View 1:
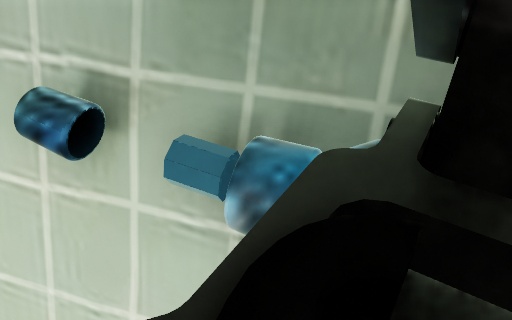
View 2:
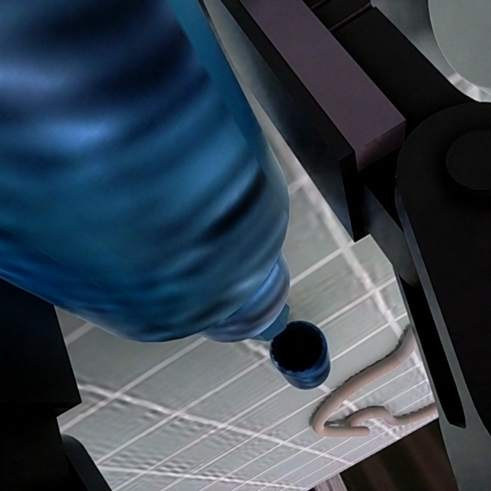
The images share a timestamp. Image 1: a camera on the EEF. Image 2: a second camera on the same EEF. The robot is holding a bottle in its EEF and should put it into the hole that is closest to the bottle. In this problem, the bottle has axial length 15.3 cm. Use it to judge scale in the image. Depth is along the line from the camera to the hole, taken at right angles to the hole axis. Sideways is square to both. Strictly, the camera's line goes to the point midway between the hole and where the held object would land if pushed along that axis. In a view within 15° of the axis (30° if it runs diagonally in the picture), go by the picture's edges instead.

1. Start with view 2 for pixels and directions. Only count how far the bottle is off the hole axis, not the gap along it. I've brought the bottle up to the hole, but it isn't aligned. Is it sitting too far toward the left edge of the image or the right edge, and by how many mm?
The left edge, 4.5 mm

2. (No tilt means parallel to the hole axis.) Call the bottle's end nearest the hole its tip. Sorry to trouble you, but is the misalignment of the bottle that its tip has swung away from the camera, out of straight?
Yes

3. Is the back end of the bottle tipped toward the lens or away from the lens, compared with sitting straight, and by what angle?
Toward the lens, 4.4°

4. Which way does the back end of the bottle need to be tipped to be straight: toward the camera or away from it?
The back end needs to be tipped away from the camera.

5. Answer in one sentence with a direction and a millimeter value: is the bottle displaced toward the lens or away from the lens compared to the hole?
It is displaced 1.1 mm toward the lens.

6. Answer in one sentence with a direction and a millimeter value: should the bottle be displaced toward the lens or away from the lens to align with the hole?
It should be displaced 1.1 mm away from the lens.

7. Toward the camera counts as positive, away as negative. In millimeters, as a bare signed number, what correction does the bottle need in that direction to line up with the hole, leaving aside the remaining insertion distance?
-1.1

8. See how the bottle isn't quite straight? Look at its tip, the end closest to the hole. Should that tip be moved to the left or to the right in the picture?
Left

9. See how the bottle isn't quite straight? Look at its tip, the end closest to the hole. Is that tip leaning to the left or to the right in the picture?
Right

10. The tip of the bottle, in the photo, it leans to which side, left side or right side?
right
